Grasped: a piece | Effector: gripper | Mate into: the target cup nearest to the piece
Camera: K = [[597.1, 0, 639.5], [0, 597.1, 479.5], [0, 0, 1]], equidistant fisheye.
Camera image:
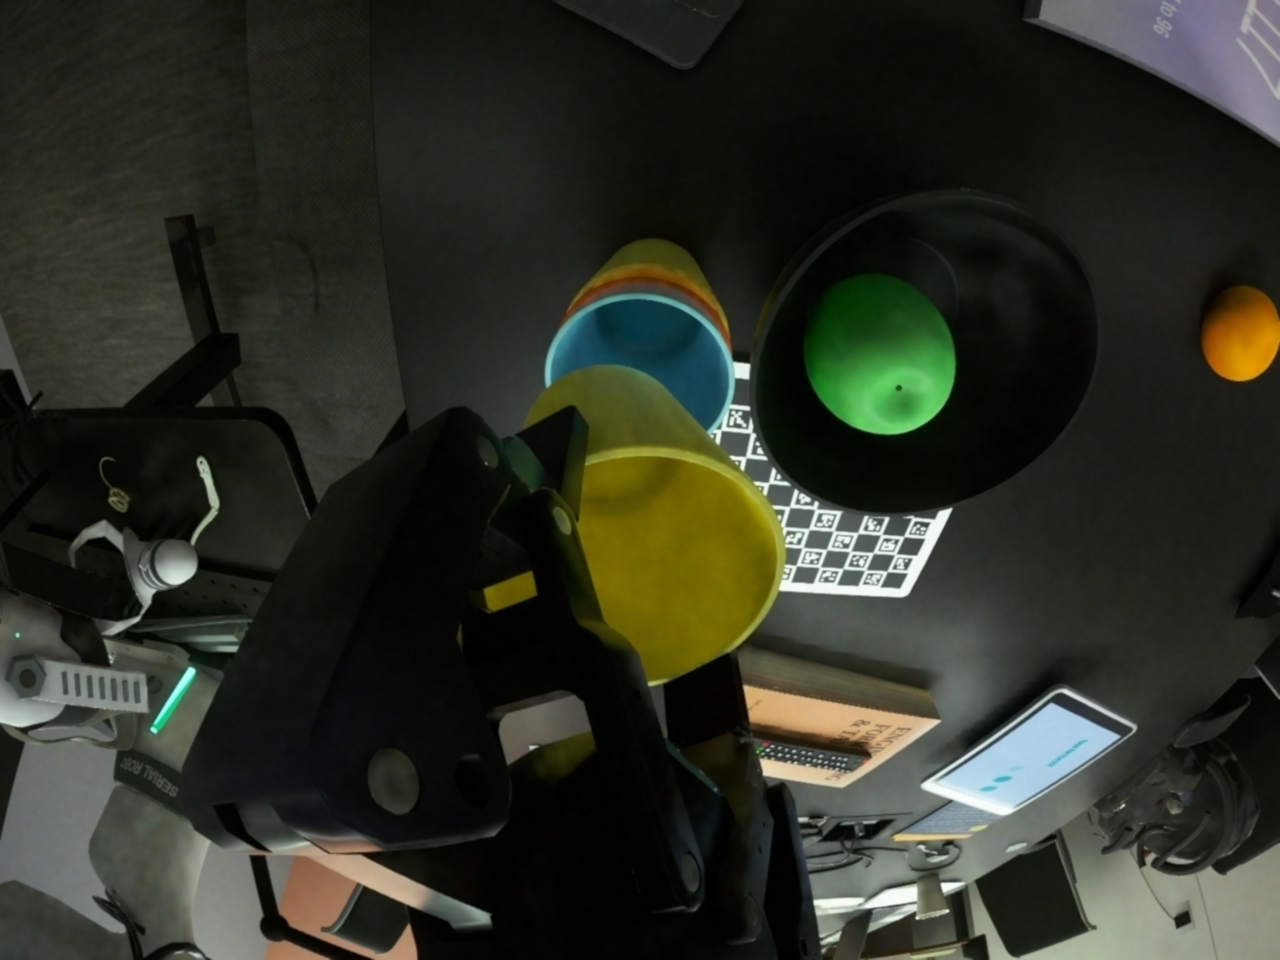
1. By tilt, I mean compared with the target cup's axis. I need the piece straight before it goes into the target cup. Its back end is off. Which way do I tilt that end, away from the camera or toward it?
Away from the camera.

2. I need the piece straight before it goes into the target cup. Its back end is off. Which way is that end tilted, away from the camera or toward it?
Toward the camera.

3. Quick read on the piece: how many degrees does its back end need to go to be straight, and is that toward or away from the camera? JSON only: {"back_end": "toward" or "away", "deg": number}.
{"back_end": "away", "deg": 9}

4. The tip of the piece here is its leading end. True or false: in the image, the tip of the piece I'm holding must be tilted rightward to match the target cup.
True

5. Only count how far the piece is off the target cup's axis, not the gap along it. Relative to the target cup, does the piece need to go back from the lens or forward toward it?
Forward toward the lens, 3.7 mm.

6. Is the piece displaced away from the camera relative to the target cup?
Yes

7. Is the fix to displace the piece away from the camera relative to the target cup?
No

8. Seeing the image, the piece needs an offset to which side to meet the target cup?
The right
